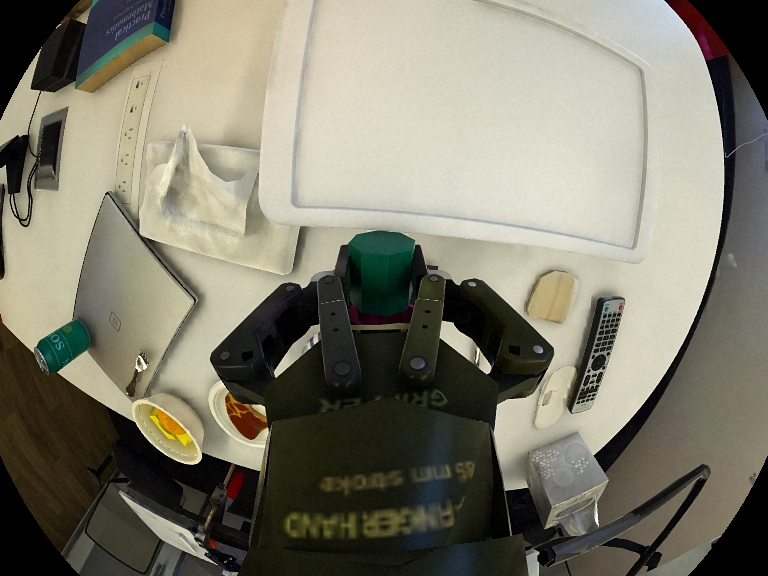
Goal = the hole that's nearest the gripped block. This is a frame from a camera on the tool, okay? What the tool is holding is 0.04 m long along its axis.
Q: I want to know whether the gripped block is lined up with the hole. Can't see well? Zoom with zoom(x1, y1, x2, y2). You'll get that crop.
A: zoom(340, 200, 490, 350)
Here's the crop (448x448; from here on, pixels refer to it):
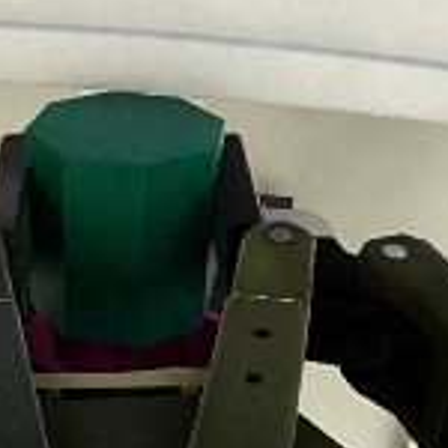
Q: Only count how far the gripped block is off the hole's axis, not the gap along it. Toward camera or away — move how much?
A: 3.9 mm toward the camera.
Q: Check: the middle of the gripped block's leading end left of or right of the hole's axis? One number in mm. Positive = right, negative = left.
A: -2.1
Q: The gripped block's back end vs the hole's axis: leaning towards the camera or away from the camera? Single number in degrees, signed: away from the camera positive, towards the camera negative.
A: -12
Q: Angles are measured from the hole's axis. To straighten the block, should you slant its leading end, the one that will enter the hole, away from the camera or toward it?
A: toward
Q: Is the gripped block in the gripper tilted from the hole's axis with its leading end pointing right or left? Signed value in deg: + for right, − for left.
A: 0
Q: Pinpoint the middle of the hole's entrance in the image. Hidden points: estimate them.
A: (131, 335)
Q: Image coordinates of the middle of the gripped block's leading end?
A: (123, 295)
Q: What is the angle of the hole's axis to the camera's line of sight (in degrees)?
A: 66
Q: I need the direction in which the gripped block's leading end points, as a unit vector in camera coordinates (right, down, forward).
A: [-0.02, 0.86, 0.51]
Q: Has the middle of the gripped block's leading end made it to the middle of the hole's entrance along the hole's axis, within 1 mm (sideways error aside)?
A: No
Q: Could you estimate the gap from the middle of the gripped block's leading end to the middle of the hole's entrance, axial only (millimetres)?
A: 7.8
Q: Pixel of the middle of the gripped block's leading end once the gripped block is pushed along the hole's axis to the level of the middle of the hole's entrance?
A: (122, 327)
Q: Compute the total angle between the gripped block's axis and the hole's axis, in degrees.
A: 12
